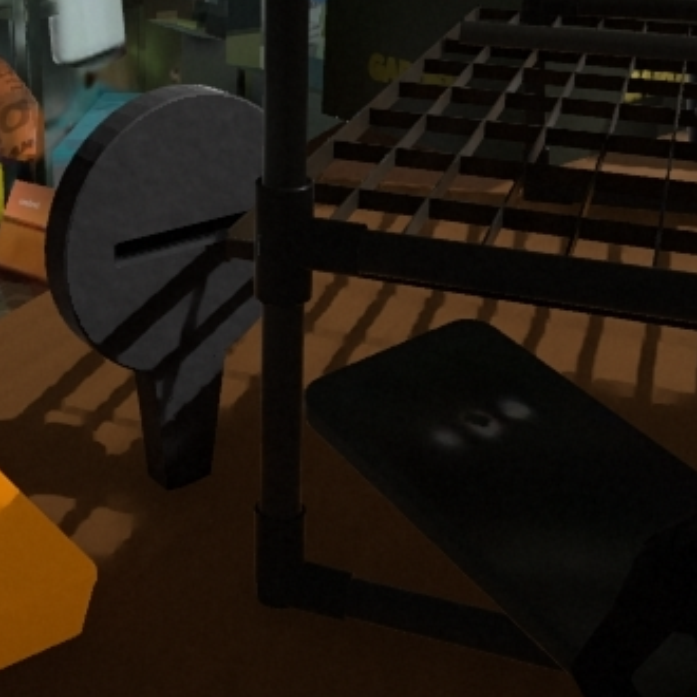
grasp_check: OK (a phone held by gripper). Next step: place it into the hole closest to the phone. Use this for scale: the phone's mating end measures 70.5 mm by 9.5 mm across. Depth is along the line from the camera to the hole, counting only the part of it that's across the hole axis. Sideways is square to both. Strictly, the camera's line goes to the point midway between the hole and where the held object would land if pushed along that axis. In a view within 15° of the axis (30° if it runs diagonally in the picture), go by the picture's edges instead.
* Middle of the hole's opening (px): (191, 236)
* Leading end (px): (385, 358)
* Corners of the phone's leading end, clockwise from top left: (303, 380), (462, 314), (460, 338), (303, 405)
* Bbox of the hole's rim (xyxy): [114, 206, 263, 269]
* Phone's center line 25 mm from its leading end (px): (439, 403)
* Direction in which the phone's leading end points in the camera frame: [-0.50, -0.43, 0.75]
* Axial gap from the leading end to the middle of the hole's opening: 120.4 mm
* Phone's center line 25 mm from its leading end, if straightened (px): (446, 390)
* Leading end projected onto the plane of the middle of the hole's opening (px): (160, 241)
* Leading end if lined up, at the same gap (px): (419, 350)
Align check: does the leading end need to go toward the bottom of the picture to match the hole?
No
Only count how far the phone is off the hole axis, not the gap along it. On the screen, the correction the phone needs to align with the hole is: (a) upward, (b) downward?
(a) upward
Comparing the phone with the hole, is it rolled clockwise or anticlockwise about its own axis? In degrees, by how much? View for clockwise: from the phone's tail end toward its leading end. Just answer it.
8 degrees anticlockwise
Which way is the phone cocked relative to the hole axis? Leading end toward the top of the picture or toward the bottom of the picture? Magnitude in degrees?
10 degrees up
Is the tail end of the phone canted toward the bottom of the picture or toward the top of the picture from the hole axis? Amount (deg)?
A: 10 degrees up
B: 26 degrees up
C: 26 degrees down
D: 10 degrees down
D
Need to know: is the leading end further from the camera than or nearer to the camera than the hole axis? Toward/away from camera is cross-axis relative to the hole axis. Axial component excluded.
Nearer
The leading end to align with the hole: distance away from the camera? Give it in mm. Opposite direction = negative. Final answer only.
13.2
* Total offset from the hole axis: 14.9 mm
